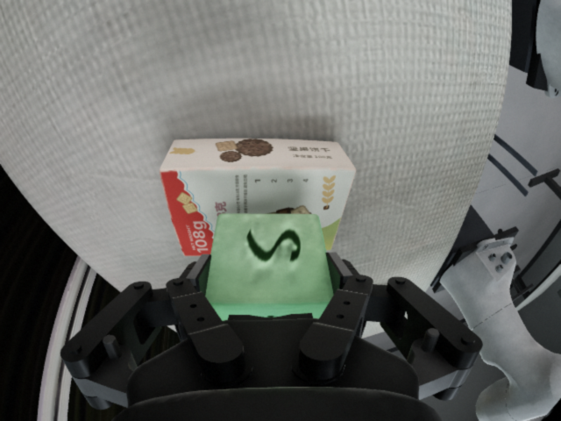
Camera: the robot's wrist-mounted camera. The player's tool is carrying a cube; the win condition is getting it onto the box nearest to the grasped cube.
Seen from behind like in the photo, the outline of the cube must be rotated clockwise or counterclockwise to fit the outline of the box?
clockwise

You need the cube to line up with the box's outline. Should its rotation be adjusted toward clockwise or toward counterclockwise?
It should be adjusted toward clockwise.

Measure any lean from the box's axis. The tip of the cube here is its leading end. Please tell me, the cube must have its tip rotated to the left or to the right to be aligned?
To the left.

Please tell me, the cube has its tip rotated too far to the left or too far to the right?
Too far to the right.

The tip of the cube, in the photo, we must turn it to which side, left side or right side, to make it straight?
left

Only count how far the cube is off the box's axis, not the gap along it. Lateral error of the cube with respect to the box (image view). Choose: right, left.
Right

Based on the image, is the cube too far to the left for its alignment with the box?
No

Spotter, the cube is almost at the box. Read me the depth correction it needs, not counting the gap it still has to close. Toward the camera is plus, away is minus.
+6 mm

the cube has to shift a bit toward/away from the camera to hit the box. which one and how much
toward, 6 mm
